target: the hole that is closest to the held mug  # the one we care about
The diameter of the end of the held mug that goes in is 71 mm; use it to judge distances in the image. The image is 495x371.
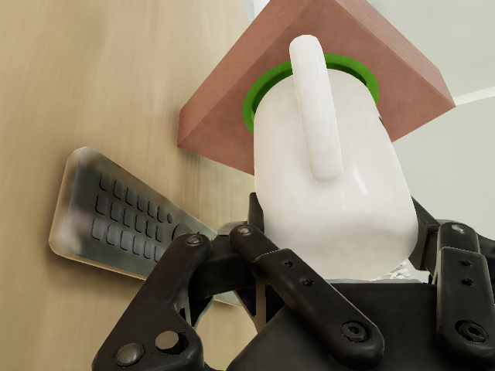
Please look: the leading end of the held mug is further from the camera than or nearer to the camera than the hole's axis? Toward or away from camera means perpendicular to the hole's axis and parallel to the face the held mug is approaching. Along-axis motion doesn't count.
Nearer
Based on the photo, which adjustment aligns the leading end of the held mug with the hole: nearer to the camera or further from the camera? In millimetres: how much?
3.2 mm further
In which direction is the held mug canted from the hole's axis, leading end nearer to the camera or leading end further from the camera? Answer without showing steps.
Further
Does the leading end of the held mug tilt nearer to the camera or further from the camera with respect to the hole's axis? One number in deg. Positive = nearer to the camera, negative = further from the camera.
-11
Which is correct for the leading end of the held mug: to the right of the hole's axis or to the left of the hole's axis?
Right
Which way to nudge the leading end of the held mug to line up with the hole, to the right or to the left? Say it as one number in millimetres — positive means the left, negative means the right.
1.0
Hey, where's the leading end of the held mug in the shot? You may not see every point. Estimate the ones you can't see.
(312, 121)
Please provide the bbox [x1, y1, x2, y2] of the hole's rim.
[251, 62, 369, 145]
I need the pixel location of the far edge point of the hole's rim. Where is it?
(315, 143)
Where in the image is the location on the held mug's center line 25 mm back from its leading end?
(318, 149)
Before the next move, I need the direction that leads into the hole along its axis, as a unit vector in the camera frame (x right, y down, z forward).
[-0.03, -0.86, 0.50]
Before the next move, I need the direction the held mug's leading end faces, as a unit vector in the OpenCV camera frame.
[0.00, -0.75, 0.66]
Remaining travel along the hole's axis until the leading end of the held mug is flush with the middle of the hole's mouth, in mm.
12.3 mm
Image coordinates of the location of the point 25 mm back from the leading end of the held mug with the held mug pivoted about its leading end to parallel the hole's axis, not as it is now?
(318, 155)
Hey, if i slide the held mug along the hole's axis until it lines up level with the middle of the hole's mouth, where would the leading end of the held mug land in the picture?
(310, 106)
